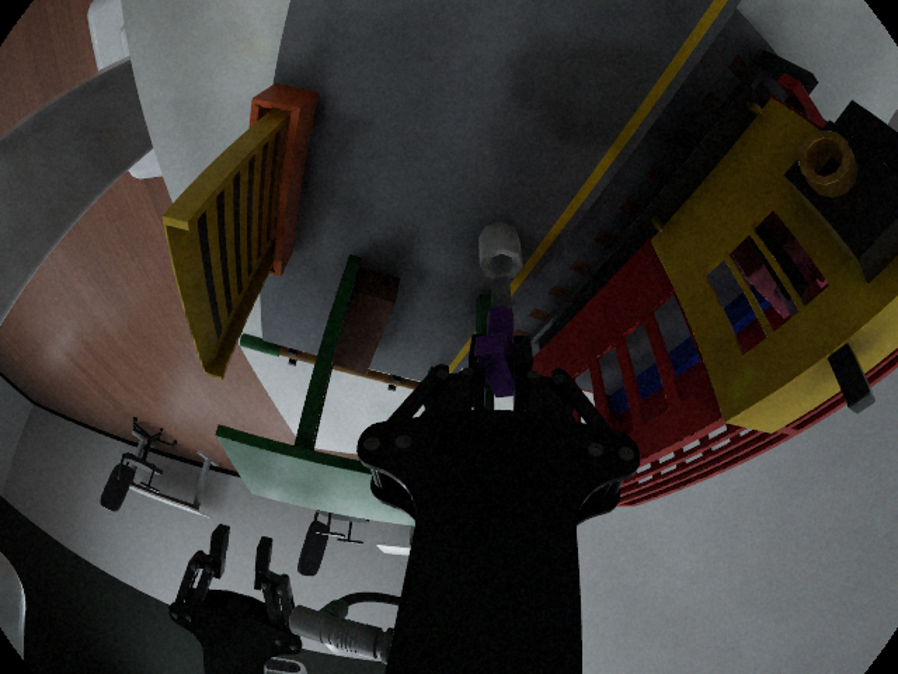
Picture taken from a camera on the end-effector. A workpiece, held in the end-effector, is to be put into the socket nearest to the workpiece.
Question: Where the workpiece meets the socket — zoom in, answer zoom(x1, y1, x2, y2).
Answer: zoom(440, 200, 590, 350)
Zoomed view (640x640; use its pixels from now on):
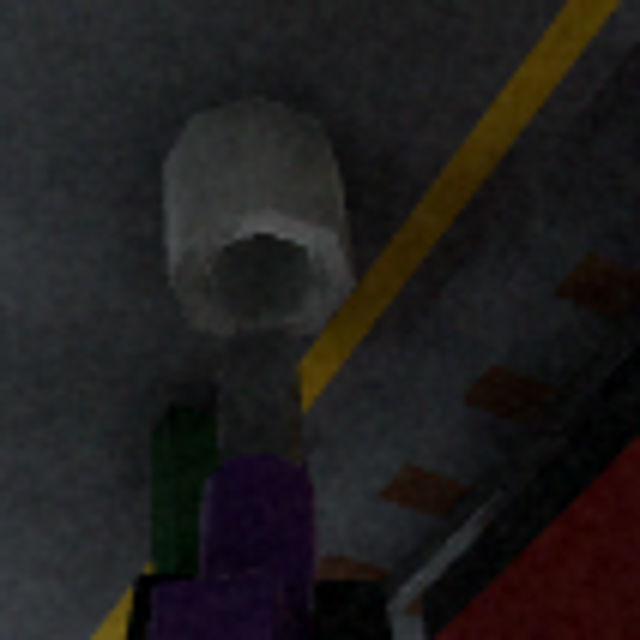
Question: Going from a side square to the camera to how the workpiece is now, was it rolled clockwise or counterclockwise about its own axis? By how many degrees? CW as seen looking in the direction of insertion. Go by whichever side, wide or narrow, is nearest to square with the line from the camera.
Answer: Unclear from this view: probably between 1 deg clockwise and 29 deg counterclockwise. A closer look or another angle would help.
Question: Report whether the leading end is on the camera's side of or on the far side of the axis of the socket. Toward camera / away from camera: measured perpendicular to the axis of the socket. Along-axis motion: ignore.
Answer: far side
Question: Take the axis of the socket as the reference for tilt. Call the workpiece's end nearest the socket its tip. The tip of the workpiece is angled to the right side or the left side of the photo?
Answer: It is angled to the right side.
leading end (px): (262, 344)
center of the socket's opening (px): (262, 281)
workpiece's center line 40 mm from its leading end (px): (257, 600)
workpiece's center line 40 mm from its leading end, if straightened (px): (280, 603)
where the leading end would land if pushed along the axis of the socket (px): (259, 300)
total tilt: 4 deg
